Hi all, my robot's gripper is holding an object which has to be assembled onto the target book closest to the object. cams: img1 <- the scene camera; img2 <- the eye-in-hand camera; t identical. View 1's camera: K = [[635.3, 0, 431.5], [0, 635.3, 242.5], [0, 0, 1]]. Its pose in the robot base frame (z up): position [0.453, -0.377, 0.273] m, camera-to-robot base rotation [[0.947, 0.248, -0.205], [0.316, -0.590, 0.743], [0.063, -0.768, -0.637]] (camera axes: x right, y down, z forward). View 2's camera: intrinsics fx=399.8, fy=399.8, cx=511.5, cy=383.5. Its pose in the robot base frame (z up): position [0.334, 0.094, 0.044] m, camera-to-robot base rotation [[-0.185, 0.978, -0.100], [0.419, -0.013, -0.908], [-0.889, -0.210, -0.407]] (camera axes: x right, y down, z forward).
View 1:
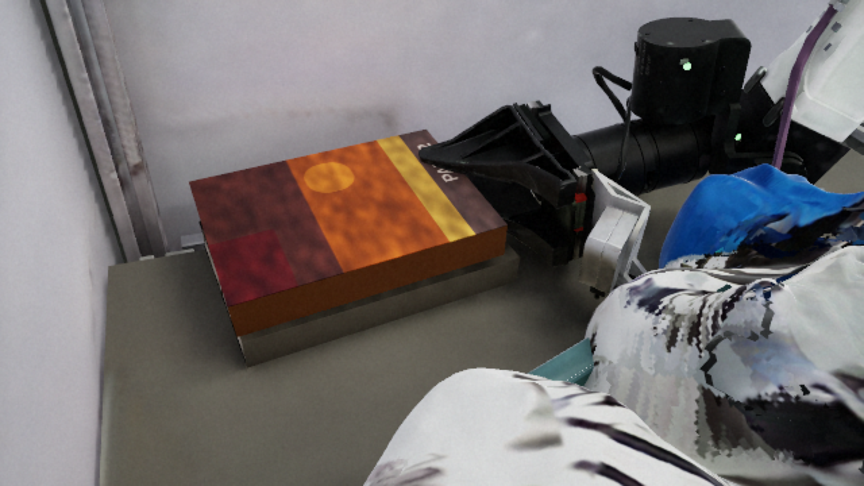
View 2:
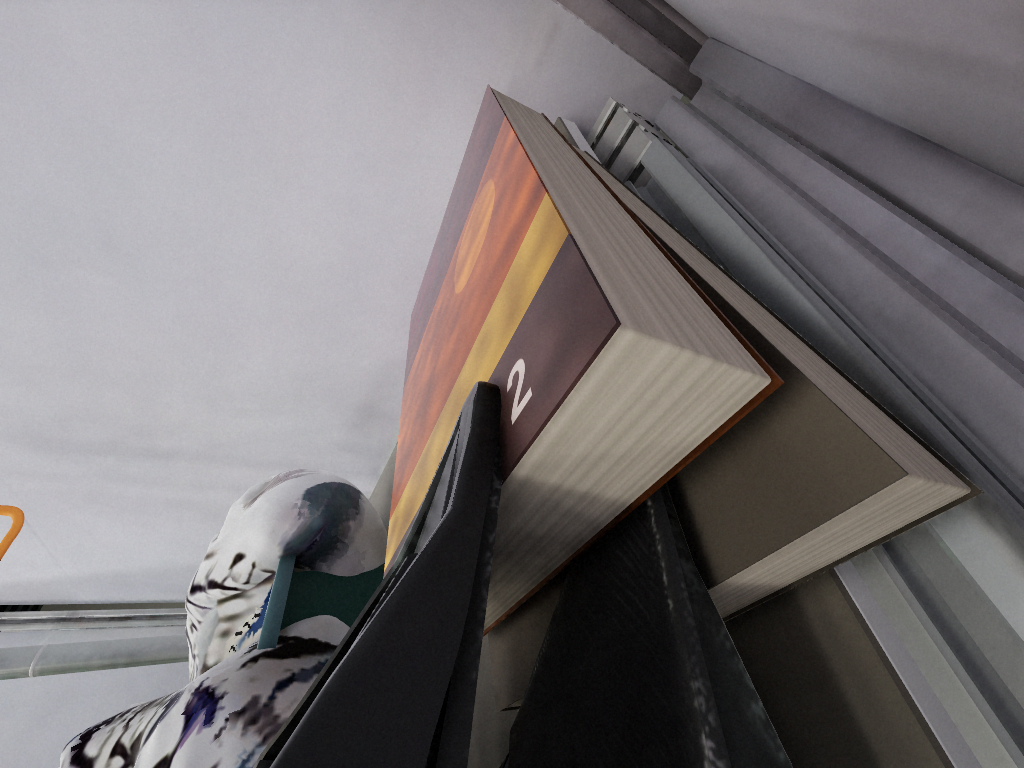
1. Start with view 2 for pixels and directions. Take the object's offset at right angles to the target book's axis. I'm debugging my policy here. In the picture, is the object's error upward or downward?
Upward
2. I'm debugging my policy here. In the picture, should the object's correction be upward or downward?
Downward
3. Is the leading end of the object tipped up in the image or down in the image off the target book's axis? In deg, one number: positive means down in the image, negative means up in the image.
0
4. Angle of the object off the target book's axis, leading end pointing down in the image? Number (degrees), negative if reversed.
0
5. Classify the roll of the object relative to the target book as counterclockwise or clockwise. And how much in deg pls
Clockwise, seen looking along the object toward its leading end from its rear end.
1 degree clockwise
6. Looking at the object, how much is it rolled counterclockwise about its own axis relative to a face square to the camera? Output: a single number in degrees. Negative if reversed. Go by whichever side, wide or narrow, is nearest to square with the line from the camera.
-33
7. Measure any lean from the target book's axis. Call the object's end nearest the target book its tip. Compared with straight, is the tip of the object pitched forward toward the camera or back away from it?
The tip is pitched forward toward the camera.
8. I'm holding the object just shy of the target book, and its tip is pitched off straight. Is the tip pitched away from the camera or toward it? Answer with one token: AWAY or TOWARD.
TOWARD
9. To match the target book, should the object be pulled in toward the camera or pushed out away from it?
Pulled in
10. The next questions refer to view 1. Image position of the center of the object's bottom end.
(347, 232)
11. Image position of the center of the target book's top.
(358, 239)
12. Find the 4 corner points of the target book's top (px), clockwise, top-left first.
(197, 221), (439, 166), (521, 257), (241, 343)
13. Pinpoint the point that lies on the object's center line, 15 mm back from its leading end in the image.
(346, 216)
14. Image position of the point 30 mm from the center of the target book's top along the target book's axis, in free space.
(357, 206)
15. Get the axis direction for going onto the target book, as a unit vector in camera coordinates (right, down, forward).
[-0.06, 0.77, 0.64]
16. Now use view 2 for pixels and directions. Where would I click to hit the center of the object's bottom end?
(509, 336)
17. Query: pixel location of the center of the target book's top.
(526, 355)
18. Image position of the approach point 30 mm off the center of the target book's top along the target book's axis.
(455, 336)
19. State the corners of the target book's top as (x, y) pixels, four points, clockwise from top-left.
(545, 127), (910, 474), (496, 715), (454, 333)
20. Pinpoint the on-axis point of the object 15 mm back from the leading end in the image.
(474, 326)
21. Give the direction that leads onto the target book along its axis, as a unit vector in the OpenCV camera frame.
[0.89, 0.21, 0.41]
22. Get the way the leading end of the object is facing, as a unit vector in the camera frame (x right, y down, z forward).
[0.90, 0.22, 0.37]
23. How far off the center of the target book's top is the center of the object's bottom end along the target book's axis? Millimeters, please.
7 mm
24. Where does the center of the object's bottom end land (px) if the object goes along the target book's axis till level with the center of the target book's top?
(524, 340)
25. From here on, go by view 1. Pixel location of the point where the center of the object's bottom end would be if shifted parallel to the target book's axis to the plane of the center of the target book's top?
(347, 240)
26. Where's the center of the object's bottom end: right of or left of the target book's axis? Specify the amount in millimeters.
8 mm left
